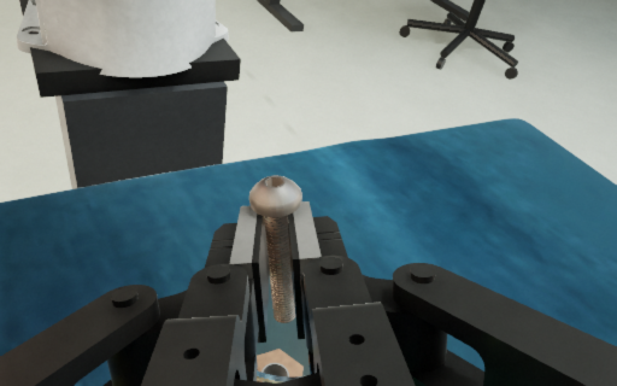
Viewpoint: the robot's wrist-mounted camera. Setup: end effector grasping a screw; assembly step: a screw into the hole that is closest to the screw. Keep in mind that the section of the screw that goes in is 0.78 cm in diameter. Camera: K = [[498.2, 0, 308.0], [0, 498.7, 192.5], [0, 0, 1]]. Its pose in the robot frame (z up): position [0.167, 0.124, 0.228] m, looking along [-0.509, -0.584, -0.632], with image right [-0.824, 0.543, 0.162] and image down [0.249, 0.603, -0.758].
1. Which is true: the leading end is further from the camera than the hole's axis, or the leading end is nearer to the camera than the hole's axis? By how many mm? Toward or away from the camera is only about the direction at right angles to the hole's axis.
further, 4.6 mm
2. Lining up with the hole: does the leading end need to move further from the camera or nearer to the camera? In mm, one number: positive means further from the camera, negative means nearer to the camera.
-4.6
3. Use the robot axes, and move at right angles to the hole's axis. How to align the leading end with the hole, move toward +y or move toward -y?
+y
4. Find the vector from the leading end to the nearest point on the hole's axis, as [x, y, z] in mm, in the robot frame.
[2.3, 4.2, 0.0]
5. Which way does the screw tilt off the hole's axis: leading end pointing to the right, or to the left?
right
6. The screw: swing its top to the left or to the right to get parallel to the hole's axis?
right
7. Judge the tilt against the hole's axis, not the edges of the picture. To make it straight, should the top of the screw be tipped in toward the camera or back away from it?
It should be tipped 3 degrees in toward the camera.
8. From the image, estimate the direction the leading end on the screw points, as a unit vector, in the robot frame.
[-0.11, 0.17, -0.98]
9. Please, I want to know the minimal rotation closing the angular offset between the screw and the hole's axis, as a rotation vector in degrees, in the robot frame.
[-10, -7, 0]
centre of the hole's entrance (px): (275, 375)
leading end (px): (285, 316)
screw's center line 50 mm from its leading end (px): (275, 195)
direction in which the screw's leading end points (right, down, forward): [0.03, 0.82, 0.58]
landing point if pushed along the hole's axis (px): (274, 363)
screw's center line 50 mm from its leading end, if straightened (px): (309, 206)
